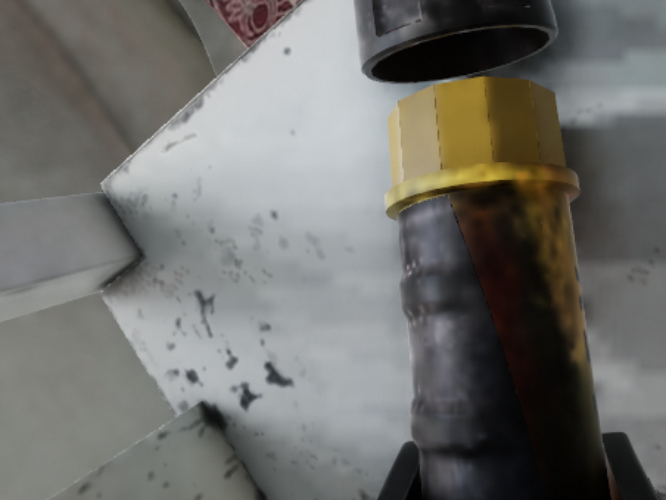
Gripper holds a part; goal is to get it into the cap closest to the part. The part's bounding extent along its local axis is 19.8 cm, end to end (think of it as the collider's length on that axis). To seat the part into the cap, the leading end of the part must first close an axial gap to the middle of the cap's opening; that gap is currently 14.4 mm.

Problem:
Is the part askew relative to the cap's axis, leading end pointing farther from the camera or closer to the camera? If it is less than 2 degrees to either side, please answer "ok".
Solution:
farther

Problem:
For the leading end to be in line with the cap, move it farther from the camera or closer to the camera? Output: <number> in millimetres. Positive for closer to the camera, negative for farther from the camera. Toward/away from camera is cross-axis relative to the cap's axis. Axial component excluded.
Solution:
5.6

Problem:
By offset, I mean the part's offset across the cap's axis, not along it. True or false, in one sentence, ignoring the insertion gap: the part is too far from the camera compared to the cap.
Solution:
True, it is too far from the camera.

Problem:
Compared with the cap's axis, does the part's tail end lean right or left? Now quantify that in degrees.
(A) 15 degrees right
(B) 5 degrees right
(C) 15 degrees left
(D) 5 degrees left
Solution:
D

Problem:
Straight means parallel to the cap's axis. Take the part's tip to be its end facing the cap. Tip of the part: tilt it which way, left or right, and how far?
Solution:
5° to the left
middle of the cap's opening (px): (460, 57)
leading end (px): (472, 113)
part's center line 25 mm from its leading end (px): (482, 202)
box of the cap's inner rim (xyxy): [373, 26, 549, 82]
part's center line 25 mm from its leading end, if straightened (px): (490, 203)
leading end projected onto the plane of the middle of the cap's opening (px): (462, 62)
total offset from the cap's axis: 5.6 mm
